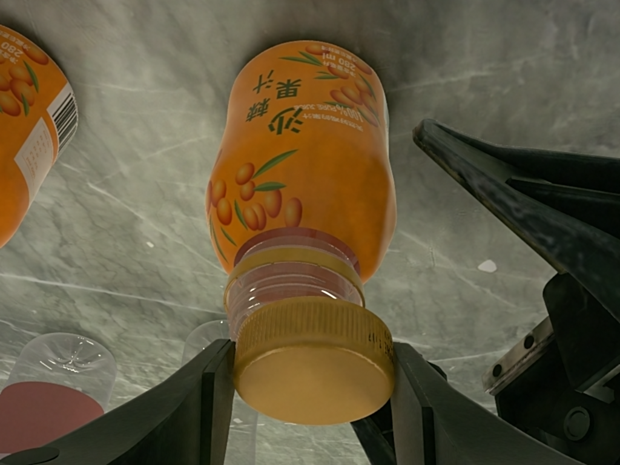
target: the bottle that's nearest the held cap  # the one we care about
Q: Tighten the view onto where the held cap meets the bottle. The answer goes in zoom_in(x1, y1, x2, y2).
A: zoom_in(120, 125, 460, 465)
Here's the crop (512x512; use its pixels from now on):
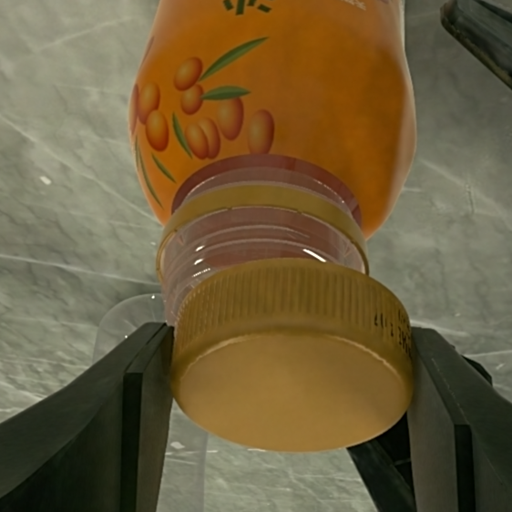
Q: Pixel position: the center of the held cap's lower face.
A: x=293, y=331
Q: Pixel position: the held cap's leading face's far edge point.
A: x=288, y=392
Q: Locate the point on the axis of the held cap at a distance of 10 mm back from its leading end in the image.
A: x=291, y=382
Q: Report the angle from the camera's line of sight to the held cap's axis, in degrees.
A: 56 deg
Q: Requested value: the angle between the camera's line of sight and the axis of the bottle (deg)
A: 56 deg
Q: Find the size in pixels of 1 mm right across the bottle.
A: 5.5
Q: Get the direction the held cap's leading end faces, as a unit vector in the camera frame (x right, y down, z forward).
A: [0.04, -0.69, 0.72]
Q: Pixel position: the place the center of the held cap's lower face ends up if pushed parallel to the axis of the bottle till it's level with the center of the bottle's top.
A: x=293, y=309
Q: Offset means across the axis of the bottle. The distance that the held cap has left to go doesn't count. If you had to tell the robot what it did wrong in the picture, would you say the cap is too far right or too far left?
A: I'd say it's too far right.
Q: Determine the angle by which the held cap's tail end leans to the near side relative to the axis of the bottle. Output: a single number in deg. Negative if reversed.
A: 1
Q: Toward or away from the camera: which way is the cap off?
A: Toward the camera
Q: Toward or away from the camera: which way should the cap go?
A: Away from the camera
